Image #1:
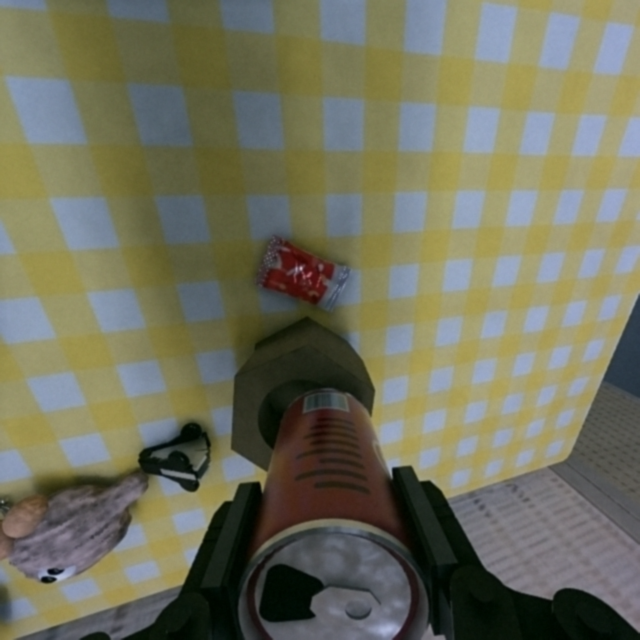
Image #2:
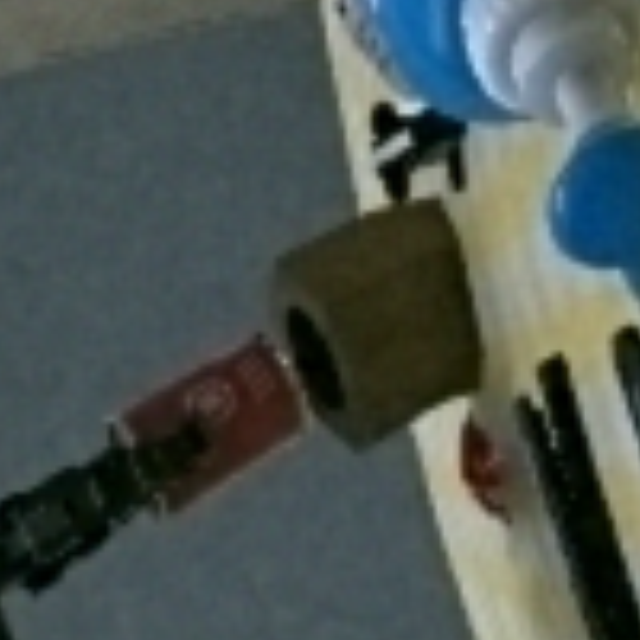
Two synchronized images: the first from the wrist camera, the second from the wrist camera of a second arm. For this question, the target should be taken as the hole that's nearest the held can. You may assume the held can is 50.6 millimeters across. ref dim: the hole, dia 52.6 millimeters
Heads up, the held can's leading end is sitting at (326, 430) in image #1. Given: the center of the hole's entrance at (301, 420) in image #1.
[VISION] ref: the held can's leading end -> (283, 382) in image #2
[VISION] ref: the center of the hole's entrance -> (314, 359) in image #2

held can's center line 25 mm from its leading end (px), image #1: (327, 459)
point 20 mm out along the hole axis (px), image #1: (298, 440)
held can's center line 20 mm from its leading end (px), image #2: (248, 402)
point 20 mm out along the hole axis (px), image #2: (279, 379)
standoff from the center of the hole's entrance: 14.3 mm
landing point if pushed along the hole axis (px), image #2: (307, 368)
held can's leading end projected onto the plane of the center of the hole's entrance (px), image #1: (326, 416)
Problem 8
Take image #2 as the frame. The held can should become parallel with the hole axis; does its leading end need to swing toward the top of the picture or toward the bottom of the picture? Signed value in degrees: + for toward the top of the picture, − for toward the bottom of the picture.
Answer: -1
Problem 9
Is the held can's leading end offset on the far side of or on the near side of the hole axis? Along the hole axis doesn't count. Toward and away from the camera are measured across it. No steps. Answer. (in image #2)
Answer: far side
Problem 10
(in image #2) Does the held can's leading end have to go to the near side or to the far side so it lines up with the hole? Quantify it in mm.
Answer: 15.1 mm to the near side
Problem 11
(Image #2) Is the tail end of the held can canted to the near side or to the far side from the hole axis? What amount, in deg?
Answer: 1 degree to the far side
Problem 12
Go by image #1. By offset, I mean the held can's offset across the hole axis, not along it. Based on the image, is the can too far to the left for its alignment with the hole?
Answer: No
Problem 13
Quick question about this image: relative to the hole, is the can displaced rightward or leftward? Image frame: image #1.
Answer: It's displaced rightward.
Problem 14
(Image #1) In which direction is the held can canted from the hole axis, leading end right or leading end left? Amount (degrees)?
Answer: 1 degree left
